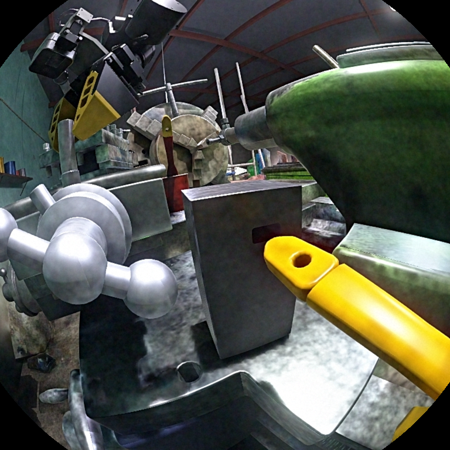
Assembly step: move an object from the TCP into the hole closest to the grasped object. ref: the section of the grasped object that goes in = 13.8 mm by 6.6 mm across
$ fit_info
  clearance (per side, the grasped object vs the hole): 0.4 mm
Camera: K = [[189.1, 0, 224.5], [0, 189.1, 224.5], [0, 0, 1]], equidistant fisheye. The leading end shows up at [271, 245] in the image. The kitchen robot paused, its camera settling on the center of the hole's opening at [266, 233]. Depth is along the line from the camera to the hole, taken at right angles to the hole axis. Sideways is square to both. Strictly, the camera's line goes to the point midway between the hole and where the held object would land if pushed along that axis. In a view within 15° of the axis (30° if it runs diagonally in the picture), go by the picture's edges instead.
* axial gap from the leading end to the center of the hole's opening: 16.6 mm
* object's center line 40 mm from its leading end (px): [367, 313]
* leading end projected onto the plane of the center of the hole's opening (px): [251, 231]
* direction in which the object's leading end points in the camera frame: [-0.31, -0.27, 0.91]
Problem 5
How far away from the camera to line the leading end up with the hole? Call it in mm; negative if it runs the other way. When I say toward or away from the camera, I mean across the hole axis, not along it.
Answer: 6.9
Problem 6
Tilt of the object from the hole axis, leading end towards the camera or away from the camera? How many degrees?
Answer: towards, 1°
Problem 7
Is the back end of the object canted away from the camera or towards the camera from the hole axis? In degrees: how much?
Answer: away, 1°
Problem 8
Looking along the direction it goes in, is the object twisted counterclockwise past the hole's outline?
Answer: Yes.
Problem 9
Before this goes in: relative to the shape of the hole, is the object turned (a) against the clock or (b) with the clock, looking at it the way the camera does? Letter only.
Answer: a
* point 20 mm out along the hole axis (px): [293, 250]
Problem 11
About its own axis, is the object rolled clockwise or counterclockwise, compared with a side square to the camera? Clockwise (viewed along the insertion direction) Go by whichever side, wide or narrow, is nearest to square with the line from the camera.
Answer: clockwise
